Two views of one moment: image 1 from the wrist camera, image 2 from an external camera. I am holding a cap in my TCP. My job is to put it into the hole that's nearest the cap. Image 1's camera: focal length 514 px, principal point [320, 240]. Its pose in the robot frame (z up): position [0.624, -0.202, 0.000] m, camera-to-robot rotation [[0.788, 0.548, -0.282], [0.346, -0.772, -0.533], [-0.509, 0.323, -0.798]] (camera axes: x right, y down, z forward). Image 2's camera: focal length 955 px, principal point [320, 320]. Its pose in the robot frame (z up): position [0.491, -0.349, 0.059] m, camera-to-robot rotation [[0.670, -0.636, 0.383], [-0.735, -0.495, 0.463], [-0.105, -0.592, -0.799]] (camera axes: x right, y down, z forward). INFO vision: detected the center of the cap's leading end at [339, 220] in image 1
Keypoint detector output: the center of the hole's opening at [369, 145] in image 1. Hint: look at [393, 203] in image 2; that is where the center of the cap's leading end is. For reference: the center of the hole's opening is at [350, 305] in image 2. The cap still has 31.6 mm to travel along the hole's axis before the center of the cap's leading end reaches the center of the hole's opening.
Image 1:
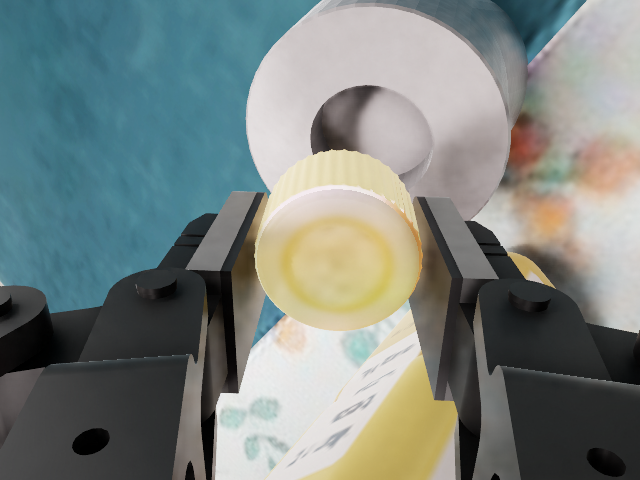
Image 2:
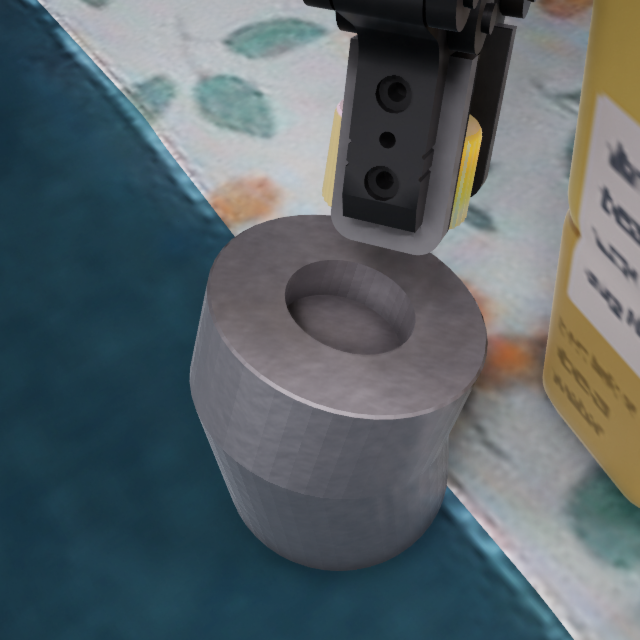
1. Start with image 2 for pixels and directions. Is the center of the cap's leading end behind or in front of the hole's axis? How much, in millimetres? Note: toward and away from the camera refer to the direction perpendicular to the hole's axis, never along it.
In front, 0.9 mm
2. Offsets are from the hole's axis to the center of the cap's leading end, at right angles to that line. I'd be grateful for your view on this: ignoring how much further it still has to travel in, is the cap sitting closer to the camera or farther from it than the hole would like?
closer
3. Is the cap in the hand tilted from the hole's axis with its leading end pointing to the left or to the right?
Right
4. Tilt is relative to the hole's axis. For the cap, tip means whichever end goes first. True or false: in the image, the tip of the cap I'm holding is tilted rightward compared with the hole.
True
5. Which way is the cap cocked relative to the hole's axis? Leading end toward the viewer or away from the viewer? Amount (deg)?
Toward, 13 deg
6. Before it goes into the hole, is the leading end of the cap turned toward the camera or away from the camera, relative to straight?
toward
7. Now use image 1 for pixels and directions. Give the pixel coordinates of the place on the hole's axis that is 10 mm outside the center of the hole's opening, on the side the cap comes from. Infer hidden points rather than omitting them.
[362, 164]
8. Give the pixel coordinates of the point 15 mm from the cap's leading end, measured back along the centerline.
[337, 254]
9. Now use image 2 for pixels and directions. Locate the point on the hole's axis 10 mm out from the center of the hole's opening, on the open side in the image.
[361, 273]
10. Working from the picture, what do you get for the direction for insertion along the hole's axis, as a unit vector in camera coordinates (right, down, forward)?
[-0.23, 0.70, 0.68]
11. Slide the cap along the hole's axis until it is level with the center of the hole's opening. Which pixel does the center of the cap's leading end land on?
[356, 309]
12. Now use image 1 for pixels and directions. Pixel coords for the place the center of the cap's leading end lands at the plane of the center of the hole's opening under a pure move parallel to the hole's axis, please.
[367, 151]
